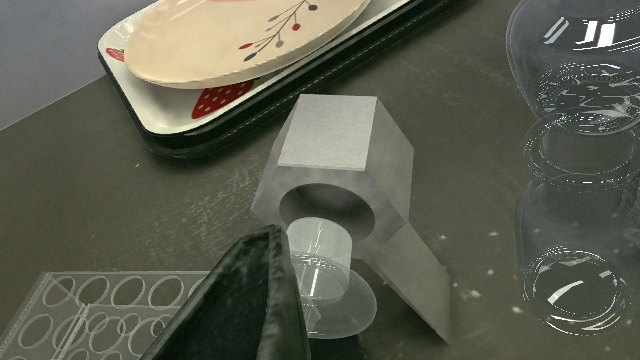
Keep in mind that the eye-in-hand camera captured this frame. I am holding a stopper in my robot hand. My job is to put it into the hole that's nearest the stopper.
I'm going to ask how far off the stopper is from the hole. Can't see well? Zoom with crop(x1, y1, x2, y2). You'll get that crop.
crop(230, 110, 460, 340)
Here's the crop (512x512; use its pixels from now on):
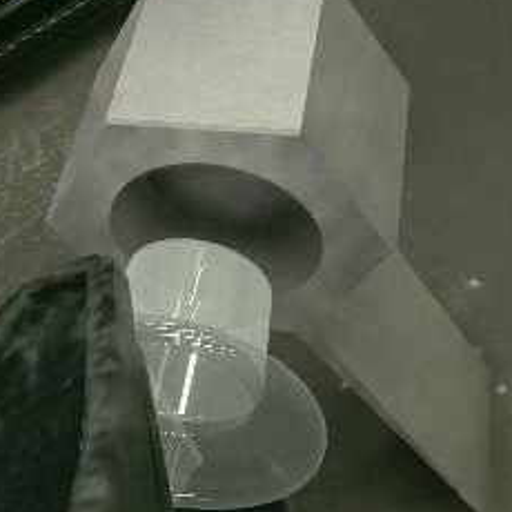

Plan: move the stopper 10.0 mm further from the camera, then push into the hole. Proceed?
No. That move goes the wrong way. Shift the stopper 10.0 mm nearer to the camera. Then slide it straight in.

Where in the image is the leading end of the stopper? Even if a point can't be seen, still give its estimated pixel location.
[198, 286]

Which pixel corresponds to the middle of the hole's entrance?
[215, 237]

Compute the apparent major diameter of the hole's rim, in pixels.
216 px

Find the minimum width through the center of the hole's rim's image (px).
134 px

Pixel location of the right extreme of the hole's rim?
[320, 260]

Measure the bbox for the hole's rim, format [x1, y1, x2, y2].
[109, 162, 322, 301]

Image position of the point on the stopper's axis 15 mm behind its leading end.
[175, 381]

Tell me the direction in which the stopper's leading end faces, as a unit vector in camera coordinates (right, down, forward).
[0.19, -0.71, 0.68]

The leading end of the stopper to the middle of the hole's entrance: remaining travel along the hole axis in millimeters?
1.0 mm

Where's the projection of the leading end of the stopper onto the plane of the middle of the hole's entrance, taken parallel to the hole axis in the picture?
[199, 280]

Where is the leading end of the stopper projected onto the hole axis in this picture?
[213, 243]
